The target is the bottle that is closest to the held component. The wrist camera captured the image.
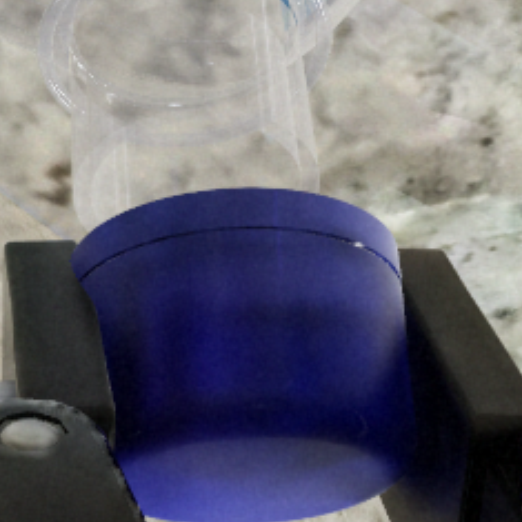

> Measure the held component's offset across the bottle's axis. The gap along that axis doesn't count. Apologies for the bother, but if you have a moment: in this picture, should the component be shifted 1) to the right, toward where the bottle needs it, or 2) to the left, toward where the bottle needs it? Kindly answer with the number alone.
2
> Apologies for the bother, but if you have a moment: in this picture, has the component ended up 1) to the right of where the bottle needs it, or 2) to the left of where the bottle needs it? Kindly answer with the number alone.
1
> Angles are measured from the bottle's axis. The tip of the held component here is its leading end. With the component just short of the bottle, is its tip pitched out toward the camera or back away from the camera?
Out toward the camera
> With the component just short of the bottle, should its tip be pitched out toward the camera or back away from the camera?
Back away from the camera
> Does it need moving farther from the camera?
Yes.
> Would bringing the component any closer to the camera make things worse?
Yes
